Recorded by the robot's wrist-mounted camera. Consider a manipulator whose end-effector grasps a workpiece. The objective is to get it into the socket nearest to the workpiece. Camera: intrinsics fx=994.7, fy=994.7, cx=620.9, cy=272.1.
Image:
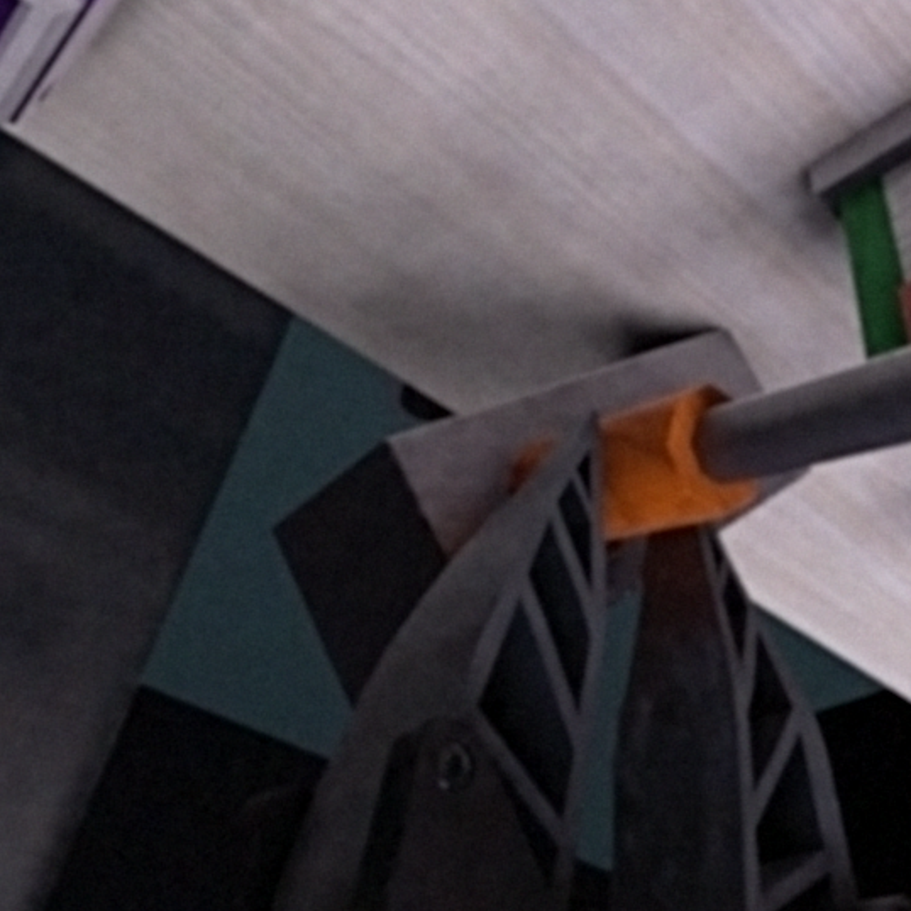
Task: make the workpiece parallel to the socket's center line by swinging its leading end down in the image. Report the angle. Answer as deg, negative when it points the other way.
+10
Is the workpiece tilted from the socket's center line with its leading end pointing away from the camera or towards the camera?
away
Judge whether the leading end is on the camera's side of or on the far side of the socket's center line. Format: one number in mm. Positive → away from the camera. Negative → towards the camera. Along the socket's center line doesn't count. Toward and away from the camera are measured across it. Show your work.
Leading end at [553, 492], socket at [584, 509]
Gap along the axis ≈ 3.9 mm
Pushed straight in, it lands at [538, 501]
Its miss has a component of 36.4 px towards the camera
Scale that way ≈ 4.02 px/mm
Offset = 36.4 / 4.02 = 9.1 mm
Final answer: -9.1
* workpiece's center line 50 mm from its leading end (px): [778, 430]
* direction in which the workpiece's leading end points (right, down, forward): [-0.63, 0.31, 0.71]
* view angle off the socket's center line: 49°
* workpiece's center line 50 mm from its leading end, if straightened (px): [783, 347]
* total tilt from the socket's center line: 16°
